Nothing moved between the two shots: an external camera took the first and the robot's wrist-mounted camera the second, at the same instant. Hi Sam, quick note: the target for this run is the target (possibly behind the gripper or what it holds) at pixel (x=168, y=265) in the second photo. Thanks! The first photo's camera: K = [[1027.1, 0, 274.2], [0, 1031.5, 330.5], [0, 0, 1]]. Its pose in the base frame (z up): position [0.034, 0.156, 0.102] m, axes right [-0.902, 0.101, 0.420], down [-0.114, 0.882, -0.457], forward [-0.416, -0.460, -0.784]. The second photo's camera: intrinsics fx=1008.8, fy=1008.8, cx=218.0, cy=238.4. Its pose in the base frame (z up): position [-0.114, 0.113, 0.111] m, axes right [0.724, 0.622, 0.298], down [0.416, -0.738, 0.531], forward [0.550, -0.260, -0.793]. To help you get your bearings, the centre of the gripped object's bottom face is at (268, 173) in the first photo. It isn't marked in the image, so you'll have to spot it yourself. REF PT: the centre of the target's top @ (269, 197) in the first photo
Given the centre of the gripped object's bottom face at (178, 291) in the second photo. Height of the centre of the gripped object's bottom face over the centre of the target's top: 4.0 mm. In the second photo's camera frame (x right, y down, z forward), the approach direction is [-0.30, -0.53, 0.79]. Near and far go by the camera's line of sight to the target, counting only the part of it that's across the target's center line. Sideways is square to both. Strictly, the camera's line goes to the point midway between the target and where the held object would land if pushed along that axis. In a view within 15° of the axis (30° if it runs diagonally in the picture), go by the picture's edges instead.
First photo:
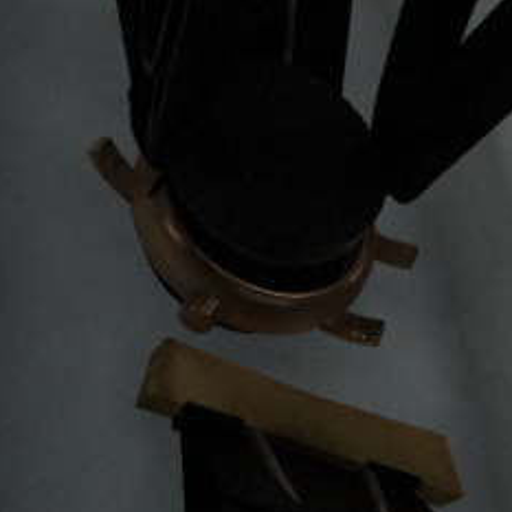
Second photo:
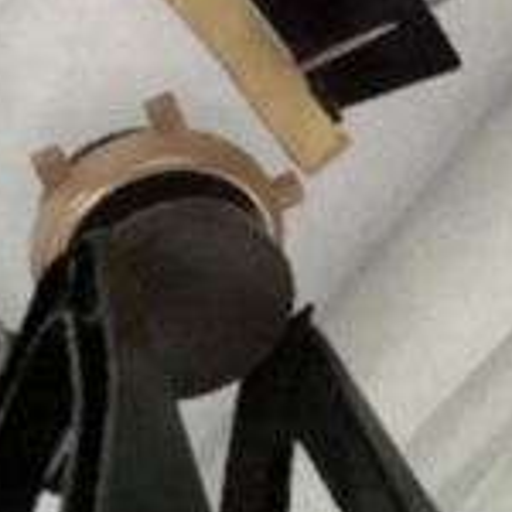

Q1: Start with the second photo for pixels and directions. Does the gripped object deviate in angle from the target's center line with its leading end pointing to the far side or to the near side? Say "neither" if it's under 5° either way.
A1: neither
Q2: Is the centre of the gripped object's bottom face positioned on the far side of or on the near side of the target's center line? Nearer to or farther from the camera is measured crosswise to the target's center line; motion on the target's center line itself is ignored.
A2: far side
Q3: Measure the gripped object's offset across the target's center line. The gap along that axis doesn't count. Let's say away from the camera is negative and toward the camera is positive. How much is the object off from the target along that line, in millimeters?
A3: -2 mm
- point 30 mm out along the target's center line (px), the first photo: (362, 72)
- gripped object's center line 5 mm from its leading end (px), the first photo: (282, 153)
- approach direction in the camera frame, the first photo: [-0.42, 0.46, 0.78]
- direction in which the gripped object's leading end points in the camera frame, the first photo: [-0.41, 0.47, 0.78]
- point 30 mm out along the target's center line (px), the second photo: (225, 388)
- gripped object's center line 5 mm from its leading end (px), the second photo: (186, 310)
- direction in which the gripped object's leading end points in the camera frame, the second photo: [-0.30, -0.54, 0.79]
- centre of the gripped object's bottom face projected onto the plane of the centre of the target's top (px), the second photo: (171, 276)
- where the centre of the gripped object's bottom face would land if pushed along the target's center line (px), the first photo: (258, 187)
